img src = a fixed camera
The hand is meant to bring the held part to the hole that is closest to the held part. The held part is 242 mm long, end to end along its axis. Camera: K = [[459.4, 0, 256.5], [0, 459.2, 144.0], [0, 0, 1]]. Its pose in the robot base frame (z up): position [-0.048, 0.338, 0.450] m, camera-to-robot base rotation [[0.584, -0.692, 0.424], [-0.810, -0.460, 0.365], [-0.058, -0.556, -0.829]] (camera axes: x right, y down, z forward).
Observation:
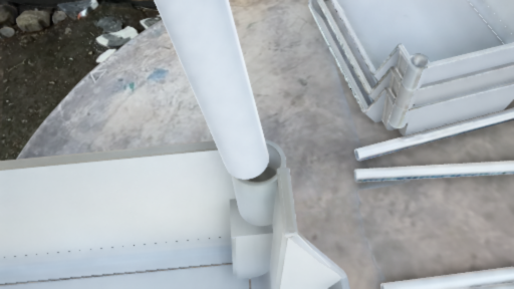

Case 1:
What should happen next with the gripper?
Swing the held part's top 6° to the right, pivoting on its leading end. Move the held part 3.3 mm to the right. Then slide it straight in.
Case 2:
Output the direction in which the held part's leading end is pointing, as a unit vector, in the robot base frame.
[0.08, -0.06, -1.00]
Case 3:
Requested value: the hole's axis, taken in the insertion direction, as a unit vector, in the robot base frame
[0.00, 0.00, -1.00]
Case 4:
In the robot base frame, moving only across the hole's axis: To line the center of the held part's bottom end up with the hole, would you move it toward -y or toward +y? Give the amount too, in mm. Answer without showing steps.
-y, 2.3 mm
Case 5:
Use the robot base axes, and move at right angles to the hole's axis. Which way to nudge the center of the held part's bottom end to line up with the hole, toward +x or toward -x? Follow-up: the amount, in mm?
+x, 2.3 mm
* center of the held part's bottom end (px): (247, 159)
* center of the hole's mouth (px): (257, 161)
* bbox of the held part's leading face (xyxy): [225, 141, 269, 179]
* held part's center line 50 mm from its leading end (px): (209, 49)
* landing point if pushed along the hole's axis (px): (247, 163)
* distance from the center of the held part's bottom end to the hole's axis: 3.3 mm
